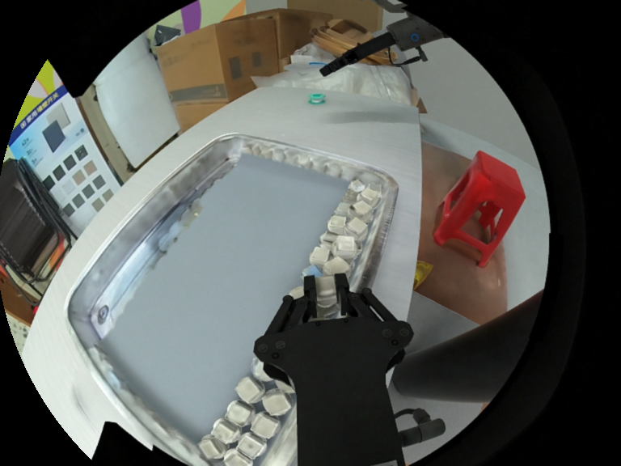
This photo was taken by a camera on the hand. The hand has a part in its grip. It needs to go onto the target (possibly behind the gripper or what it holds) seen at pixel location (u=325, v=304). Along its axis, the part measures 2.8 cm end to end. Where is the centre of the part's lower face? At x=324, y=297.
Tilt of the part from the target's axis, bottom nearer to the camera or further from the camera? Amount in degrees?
nearer, 0.9°
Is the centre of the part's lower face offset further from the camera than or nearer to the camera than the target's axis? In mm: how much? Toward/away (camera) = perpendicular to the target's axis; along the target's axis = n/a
further, 2 mm
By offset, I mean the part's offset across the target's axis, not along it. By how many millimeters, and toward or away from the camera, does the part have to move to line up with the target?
2 mm toward the camera.
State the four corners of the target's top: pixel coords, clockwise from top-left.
x=311, y=298, x=331, y=291, x=340, y=309, x=319, y=317
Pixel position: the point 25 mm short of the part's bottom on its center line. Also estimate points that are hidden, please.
x=325, y=287
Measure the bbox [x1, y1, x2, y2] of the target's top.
[311, 291, 340, 317]
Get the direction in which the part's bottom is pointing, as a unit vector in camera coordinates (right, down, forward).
[0.04, 0.62, 0.78]
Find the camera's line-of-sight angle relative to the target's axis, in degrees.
18.6°
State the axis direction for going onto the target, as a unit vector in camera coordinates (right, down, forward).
[0.02, 0.60, 0.80]
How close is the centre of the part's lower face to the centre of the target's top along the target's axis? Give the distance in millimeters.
Unclear from this far: about 7 to 29 mm. A closer look would help.
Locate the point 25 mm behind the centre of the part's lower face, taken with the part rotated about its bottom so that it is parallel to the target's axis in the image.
x=325, y=287
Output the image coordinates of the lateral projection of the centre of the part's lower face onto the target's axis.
x=326, y=300
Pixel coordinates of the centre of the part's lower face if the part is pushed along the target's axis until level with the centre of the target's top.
x=324, y=301
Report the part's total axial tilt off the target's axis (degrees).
1.5°
